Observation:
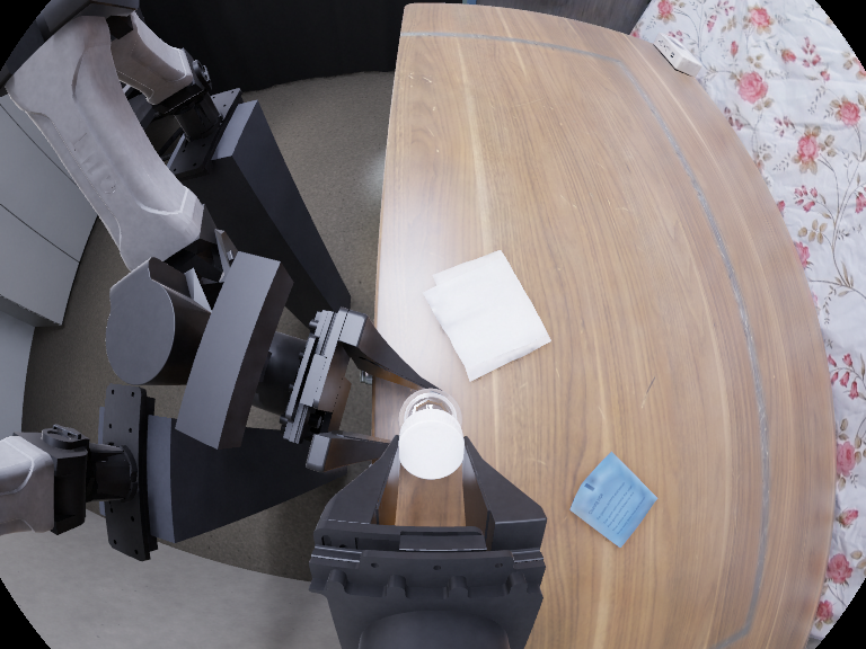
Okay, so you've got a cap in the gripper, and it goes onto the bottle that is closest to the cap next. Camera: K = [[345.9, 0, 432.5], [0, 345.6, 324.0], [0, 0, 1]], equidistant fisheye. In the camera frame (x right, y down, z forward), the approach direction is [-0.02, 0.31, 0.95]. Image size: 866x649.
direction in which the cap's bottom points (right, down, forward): [-0.01, -0.11, 0.99]
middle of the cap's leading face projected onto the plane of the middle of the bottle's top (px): (430, 437)
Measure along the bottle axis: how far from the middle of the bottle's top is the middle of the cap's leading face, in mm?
Unclear from nearly end-on: about 17 to 41 mm. A look from the side would help.
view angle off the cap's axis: 25°
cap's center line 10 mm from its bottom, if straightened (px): (431, 437)
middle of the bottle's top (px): (430, 417)
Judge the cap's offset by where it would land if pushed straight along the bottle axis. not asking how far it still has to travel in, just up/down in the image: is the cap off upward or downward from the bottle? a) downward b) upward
a
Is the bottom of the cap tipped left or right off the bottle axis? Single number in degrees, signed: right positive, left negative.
0
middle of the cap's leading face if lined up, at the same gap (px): (431, 416)
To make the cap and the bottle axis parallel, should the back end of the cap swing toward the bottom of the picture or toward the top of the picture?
up
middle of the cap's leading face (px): (431, 437)
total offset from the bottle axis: 13 mm
